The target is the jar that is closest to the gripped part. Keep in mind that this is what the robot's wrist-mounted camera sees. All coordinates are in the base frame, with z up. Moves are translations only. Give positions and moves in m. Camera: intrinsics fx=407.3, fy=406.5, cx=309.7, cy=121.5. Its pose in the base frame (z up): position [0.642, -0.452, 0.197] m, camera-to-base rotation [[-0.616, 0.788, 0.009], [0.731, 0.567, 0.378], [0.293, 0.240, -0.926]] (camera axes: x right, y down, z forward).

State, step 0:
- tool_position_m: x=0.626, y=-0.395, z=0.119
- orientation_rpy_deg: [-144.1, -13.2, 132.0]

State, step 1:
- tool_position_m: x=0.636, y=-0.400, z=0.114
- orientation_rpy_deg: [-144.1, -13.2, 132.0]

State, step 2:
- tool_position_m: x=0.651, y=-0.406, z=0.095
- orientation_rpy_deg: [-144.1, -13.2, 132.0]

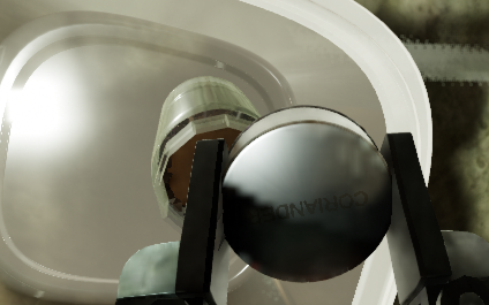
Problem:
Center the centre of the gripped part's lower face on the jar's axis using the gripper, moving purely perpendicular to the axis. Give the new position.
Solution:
x=0.666, y=-0.420, z=0.095

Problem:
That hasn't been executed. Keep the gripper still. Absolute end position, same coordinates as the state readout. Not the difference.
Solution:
x=0.651, y=-0.406, z=0.095

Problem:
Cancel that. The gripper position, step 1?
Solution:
x=0.636, y=-0.400, z=0.114
